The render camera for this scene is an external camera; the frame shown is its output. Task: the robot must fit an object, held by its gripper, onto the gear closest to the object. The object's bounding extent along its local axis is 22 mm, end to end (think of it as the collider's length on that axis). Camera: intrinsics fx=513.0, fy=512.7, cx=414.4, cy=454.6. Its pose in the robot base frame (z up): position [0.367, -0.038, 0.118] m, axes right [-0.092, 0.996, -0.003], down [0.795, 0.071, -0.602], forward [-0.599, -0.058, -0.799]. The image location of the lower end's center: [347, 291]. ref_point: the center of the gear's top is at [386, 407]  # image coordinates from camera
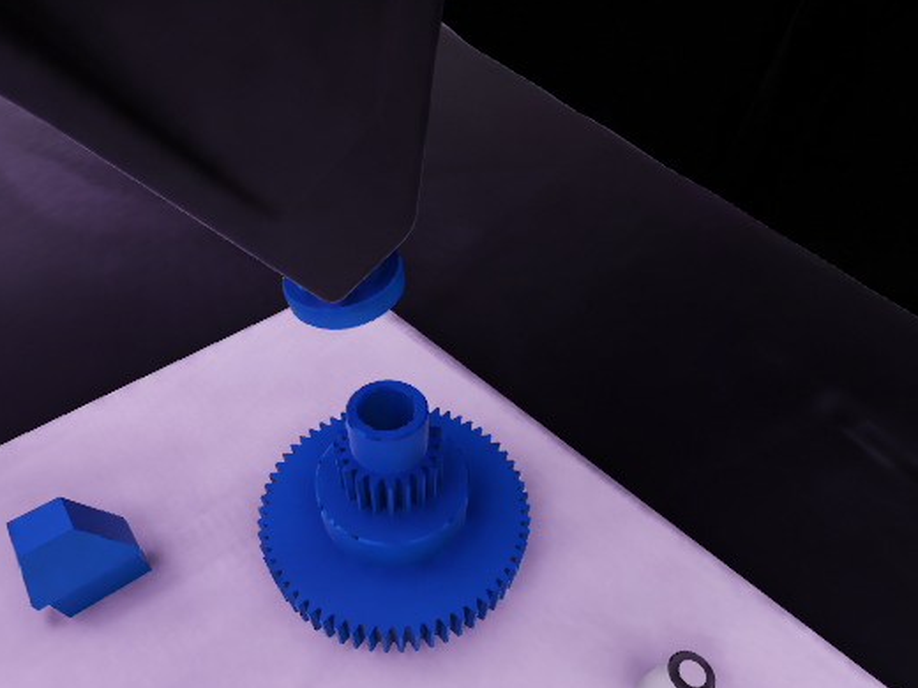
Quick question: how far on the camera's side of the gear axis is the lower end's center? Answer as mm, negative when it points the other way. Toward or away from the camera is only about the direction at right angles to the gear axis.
+9

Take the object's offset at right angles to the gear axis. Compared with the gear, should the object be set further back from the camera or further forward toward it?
Further back

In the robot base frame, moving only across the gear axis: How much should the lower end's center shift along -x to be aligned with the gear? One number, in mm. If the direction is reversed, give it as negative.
+9

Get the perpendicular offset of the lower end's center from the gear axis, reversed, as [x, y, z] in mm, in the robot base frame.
[-9.2, 2.3, 0.0]

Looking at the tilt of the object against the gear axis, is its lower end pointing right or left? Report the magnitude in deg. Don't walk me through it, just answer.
8° right

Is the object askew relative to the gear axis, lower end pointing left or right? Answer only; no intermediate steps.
Right

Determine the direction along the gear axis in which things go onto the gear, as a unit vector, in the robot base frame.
[0.00, 0.00, -1.00]

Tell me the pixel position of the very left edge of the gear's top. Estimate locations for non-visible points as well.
[344, 411]

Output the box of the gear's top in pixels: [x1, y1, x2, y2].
[344, 378, 428, 439]

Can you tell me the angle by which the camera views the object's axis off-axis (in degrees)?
54

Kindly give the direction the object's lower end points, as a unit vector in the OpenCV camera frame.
[0.13, 0.56, 0.82]

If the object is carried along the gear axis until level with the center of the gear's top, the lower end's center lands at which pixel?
[367, 446]
